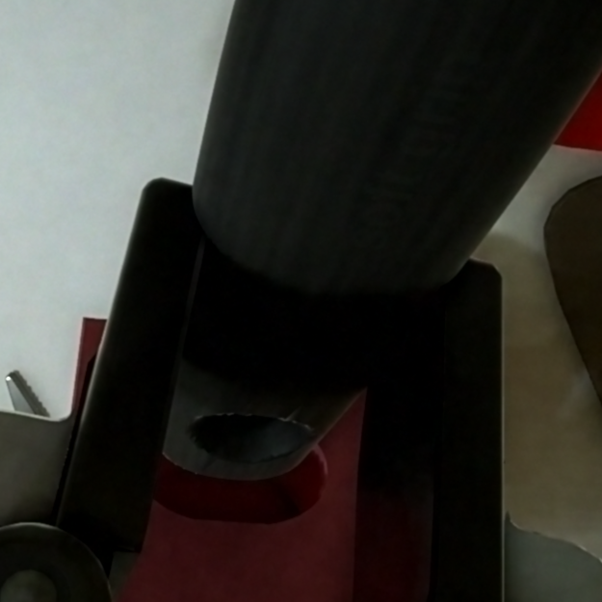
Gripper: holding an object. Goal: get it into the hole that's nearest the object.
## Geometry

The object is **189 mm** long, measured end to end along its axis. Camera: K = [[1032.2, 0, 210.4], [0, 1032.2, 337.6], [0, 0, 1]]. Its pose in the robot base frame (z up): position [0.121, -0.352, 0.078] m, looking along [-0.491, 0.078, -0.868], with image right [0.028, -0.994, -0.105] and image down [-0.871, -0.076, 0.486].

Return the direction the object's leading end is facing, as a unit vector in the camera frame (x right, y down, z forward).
[-0.19, 0.54, 0.82]
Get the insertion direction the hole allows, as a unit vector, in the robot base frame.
[-0.87, 0.11, -0.48]
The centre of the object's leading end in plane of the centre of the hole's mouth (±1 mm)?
Yes
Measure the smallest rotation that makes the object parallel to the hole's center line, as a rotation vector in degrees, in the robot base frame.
[-3, -3, 5]
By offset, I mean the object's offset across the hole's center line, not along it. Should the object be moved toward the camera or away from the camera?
toward the camera
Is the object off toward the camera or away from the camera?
away from the camera
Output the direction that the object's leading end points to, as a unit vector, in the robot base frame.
[-0.88, 0.21, -0.43]
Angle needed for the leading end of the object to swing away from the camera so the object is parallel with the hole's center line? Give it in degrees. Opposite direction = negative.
4
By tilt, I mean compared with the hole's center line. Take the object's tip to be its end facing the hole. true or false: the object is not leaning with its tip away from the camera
true
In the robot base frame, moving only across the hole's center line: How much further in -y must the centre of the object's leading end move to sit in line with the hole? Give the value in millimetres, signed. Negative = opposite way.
1.2
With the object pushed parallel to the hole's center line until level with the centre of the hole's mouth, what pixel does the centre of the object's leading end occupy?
(226, 448)
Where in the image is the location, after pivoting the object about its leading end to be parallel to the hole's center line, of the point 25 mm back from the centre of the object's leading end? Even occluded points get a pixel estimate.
(247, 353)
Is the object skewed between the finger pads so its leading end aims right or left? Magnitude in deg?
1° right
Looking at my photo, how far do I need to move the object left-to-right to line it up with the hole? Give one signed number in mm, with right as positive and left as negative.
+1.4 mm
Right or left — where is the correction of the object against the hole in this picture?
Right
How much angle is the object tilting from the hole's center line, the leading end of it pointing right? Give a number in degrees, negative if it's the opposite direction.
-6
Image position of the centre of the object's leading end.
(226, 447)
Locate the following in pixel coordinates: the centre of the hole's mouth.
(232, 466)
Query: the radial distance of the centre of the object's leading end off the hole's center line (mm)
2.7
